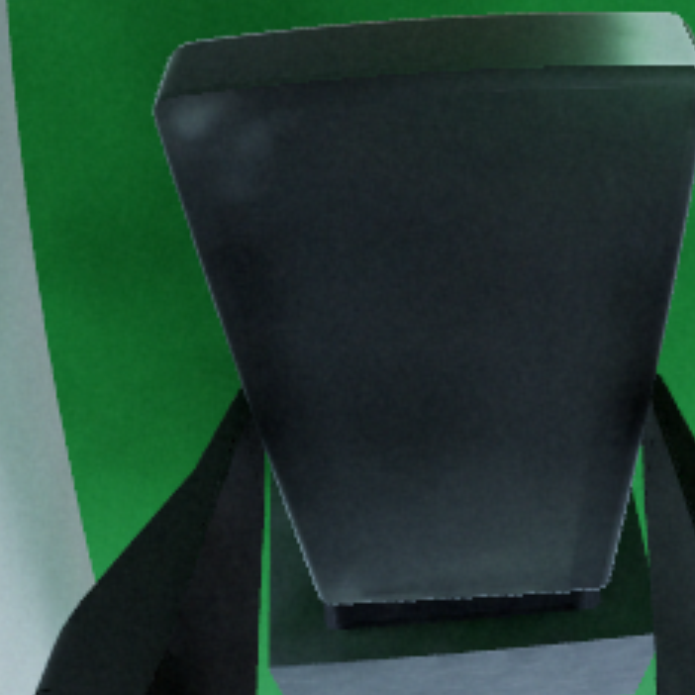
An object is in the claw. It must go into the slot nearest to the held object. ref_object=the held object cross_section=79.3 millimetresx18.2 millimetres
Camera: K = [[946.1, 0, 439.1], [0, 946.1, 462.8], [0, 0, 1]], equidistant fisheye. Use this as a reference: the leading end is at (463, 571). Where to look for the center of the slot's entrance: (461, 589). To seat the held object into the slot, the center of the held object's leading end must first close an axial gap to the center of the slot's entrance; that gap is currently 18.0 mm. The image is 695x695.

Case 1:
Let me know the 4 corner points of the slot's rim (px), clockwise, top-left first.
(323, 569), (592, 547), (602, 607), (325, 630)
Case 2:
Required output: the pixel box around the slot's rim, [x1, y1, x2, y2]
[323, 547, 602, 630]
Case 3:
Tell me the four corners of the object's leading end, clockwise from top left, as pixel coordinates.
(324, 551), (598, 535), (605, 591), (323, 606)
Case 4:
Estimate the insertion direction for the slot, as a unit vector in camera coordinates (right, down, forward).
[0.03, 0.55, 0.84]
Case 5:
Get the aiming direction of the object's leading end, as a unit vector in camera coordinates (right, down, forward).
[0.05, 0.55, 0.84]
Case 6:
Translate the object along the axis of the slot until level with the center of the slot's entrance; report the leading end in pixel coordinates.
(463, 599)
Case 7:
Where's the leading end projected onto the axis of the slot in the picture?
(461, 561)
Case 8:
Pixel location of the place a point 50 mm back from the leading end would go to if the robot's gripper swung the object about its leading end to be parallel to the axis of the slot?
(461, 473)
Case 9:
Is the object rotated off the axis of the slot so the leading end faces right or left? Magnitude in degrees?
right, 1°
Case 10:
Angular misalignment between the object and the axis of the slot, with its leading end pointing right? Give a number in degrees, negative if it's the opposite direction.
1
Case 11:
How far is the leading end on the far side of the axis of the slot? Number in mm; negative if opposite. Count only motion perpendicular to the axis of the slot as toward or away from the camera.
-3.2
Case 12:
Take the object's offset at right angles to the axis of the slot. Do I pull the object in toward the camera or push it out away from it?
Push it out away from the camera, 3.2 mm.
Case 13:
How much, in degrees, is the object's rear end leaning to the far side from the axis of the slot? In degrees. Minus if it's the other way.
0
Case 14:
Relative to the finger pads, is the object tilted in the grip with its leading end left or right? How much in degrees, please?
0°
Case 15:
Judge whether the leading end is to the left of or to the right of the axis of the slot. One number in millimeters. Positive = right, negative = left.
0.5
